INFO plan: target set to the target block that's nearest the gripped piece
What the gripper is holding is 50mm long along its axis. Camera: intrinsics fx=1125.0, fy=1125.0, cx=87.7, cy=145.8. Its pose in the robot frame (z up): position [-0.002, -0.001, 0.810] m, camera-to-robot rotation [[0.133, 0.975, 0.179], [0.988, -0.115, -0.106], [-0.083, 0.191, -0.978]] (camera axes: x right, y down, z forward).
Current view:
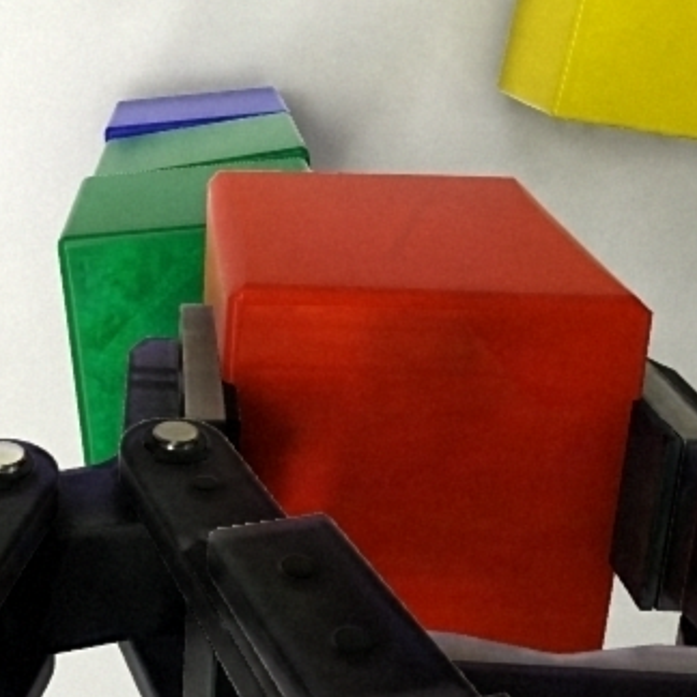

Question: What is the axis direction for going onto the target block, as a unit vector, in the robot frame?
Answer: [0.00, 0.00, -1.00]
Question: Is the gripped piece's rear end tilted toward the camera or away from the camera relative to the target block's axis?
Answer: away
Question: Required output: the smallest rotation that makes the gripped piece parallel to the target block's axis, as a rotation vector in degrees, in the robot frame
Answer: [1, -4, 0]
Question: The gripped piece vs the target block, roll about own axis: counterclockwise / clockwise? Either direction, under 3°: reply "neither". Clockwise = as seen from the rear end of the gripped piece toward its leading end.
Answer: clockwise
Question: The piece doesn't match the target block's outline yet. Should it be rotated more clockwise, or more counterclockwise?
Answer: It should be rotated more counterclockwise.
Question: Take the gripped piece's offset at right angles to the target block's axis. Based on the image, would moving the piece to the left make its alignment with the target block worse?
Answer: No
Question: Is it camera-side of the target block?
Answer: Yes.
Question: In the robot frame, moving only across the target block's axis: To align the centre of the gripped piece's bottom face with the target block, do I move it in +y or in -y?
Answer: -y
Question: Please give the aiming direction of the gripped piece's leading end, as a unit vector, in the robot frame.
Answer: [-0.08, -0.02, -1.00]
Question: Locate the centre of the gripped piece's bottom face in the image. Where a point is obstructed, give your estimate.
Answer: (353, 313)
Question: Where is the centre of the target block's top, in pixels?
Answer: (208, 360)
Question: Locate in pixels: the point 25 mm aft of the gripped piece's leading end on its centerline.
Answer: (383, 384)
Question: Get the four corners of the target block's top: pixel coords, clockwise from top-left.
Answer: (55, 238), (337, 213), (358, 480), (88, 498)
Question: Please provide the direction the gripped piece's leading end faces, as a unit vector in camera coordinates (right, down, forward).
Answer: [0.06, -0.26, 0.96]
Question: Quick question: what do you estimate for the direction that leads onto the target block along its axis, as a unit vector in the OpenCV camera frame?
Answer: [0.08, -0.19, 0.98]
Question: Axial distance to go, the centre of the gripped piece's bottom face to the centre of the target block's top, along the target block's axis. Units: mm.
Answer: 9.7 mm
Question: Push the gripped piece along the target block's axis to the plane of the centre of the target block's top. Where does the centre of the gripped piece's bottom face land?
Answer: (345, 295)
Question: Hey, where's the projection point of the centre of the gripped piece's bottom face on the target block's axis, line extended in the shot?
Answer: (209, 382)
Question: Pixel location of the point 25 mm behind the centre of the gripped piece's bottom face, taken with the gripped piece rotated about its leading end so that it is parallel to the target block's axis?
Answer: (379, 372)
